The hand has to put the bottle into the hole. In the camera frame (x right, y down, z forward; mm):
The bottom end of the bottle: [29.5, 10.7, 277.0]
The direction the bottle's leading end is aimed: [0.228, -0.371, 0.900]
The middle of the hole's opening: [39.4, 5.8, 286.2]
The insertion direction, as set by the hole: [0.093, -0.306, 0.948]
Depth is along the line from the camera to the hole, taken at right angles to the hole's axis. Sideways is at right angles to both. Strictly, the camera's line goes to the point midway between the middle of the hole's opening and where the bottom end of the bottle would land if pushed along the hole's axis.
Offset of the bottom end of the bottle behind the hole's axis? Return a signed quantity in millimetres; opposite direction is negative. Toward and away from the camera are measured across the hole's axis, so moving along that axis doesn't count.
0.9
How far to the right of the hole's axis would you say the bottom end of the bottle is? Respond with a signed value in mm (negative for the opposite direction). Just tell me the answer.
-9.0
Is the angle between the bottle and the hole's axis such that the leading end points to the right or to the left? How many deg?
right, 8°
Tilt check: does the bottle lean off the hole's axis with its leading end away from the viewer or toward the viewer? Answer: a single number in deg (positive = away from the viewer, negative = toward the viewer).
-4
